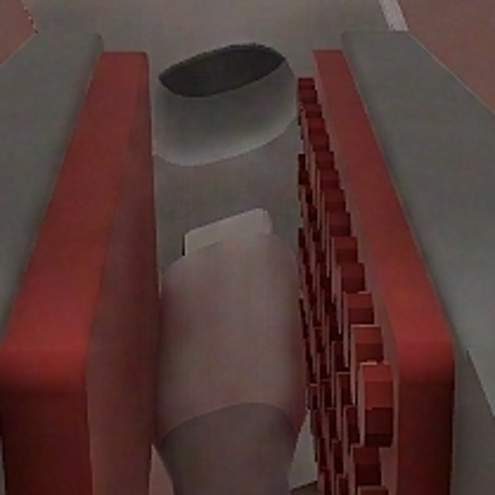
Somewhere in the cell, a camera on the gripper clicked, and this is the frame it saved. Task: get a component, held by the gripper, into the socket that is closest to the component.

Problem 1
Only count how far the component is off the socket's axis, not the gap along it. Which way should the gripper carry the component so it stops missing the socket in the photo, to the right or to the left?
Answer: It should carry it to the left.
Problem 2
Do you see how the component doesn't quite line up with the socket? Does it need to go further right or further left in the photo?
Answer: It needs to go further left.
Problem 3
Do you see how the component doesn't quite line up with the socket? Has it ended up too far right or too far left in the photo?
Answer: It's ended up too far right.
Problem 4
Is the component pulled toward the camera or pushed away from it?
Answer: pushed
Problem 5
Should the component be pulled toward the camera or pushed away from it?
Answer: pulled
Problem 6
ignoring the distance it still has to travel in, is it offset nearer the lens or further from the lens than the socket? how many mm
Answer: further from the lens, 5.5 mm
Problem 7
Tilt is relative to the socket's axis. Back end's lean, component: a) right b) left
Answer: a
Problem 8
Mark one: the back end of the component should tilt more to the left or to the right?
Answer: left
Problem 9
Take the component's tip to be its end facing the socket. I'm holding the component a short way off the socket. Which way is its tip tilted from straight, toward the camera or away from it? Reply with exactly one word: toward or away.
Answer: toward
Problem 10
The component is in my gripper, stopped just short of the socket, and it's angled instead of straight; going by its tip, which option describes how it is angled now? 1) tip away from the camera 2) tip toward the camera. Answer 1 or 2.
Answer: 2
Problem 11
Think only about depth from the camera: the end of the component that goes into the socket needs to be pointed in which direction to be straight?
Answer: Away from the camera
